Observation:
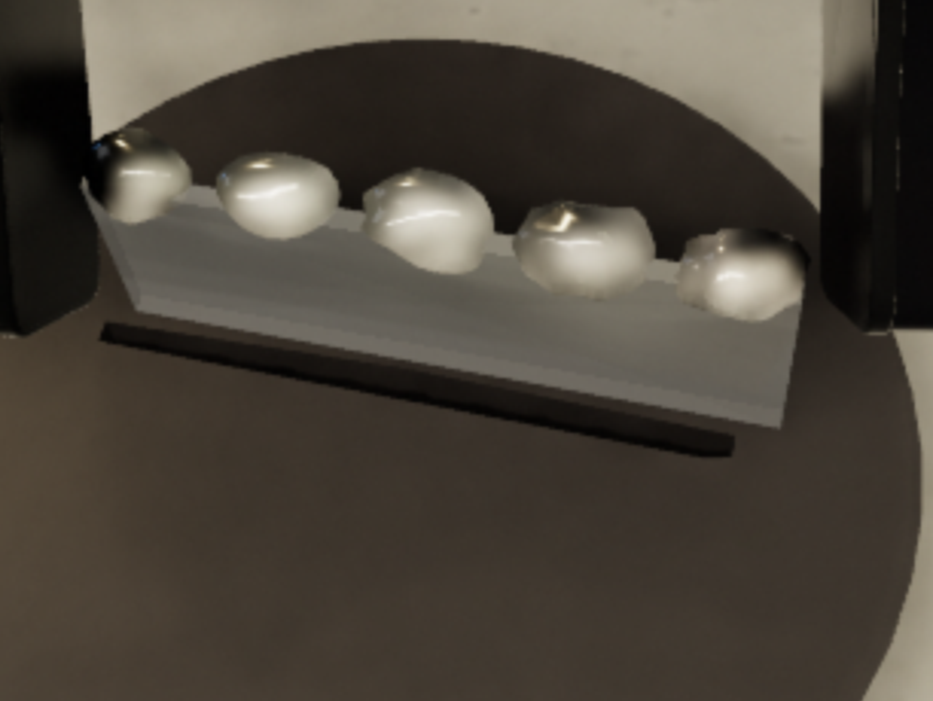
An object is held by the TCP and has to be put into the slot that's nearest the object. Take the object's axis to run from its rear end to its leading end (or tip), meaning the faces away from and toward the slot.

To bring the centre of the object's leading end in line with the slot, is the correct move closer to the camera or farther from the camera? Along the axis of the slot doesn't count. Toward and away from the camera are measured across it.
closer
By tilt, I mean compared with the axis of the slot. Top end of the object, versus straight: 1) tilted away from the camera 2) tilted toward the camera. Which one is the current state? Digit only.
2
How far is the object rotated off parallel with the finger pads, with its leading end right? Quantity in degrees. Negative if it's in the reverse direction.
-3.8
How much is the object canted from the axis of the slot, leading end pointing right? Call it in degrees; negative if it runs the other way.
1.1
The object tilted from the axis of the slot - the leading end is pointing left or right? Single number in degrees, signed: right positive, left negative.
1.1
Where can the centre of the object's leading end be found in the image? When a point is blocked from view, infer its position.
(446, 359)
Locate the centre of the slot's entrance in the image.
(402, 383)
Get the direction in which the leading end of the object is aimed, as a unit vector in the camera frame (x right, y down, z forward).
[0.08, 0.47, 0.88]
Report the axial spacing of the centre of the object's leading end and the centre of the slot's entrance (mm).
3.8 mm
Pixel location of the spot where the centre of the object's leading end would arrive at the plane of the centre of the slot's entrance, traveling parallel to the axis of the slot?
(447, 376)
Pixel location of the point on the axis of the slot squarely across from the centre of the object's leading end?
(401, 366)
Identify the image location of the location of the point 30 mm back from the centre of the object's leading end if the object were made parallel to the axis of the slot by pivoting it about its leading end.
(440, 197)
